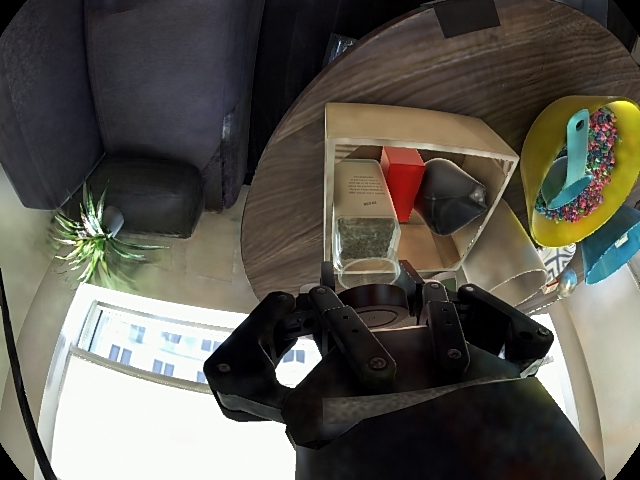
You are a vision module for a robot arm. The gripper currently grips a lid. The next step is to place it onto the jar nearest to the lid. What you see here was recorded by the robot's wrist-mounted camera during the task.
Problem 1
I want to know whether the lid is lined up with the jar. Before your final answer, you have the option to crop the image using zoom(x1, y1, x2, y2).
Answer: zoom(330, 240, 440, 350)
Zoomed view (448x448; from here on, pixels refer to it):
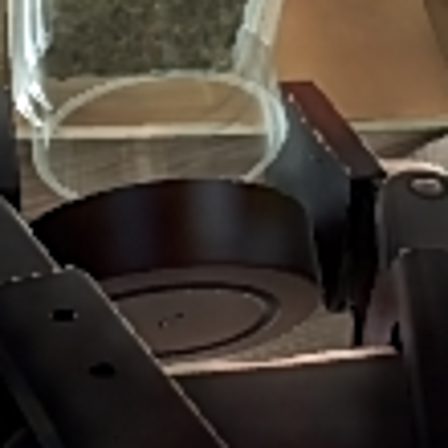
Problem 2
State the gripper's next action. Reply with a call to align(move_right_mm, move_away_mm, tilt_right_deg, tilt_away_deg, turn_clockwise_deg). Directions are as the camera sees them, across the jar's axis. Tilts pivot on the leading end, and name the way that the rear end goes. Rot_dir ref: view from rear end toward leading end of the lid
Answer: align(1.8, -5.5, 1, -4, 0)
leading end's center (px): (161, 245)
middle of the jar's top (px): (161, 147)
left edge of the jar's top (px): (33, 165)
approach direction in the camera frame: [-0.01, -0.75, 0.66]
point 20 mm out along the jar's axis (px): (176, 266)
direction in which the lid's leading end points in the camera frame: [-0.01, -0.80, 0.60]
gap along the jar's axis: 13.5 mm
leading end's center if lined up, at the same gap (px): (171, 226)
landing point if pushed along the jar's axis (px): (151, 168)
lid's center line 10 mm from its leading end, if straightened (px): (168, 306)
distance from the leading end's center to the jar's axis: 5.8 mm
